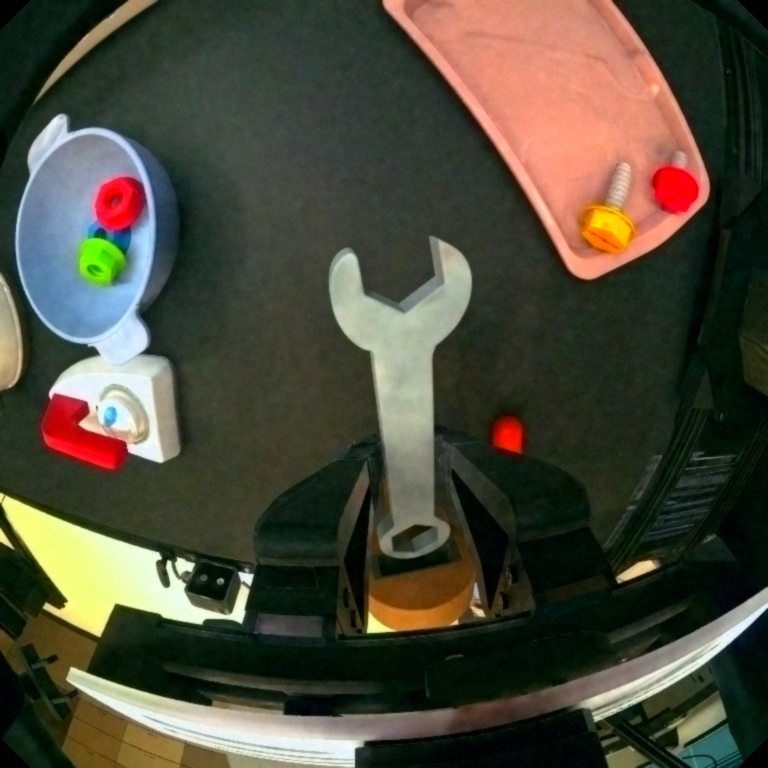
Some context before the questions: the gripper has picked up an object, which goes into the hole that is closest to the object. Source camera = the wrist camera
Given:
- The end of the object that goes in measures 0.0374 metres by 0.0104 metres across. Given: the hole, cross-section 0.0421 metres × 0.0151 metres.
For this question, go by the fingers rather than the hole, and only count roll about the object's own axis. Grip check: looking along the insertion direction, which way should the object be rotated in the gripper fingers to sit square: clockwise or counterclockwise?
Clockwise

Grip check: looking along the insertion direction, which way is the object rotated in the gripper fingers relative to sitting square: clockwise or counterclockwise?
Counterclockwise

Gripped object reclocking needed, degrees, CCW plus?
-8°

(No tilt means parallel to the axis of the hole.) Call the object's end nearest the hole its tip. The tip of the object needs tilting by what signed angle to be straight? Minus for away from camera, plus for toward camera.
+8°

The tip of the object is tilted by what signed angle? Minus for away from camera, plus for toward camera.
-8°

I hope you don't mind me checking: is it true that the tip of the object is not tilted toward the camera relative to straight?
Yes

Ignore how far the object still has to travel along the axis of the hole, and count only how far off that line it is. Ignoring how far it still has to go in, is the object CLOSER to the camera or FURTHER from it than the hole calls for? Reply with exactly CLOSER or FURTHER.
FURTHER
